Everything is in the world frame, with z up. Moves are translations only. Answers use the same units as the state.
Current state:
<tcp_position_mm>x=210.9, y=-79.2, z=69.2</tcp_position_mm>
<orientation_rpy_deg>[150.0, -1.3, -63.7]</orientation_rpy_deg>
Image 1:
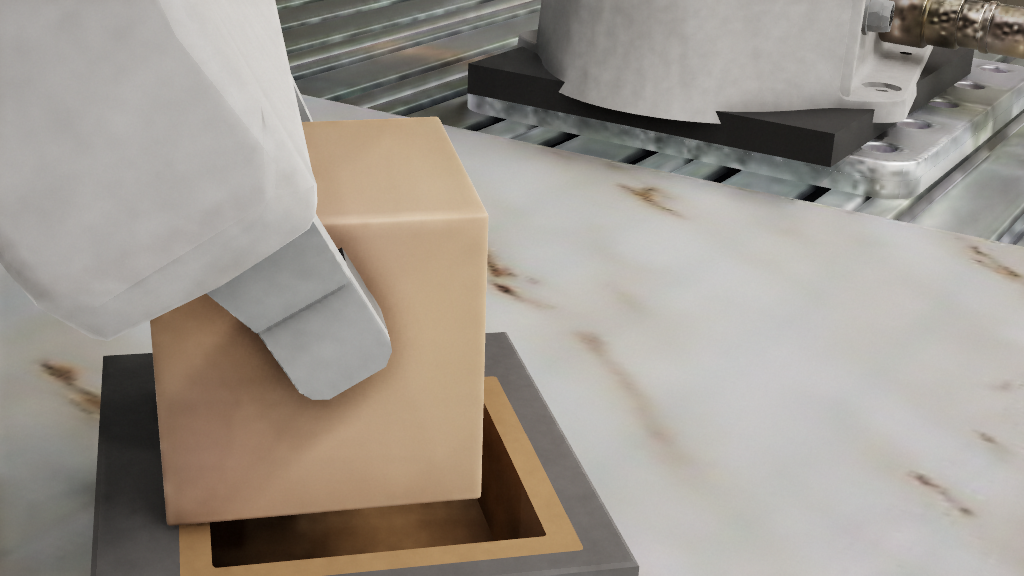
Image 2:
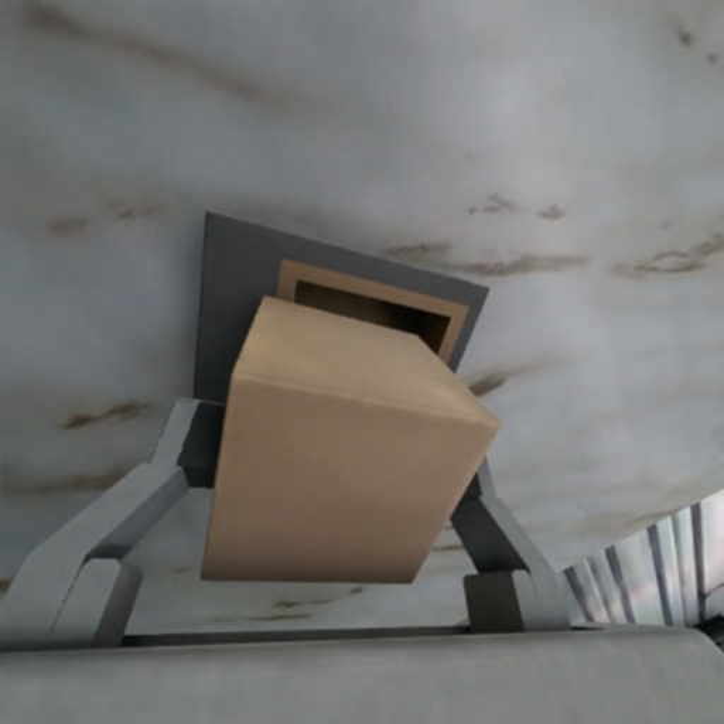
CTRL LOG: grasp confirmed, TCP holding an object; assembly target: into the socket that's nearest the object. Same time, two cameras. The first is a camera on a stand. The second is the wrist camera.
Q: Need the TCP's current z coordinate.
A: 69.2 mm
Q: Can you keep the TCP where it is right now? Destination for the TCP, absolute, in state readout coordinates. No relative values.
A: x=210.9, y=-79.2, z=69.2
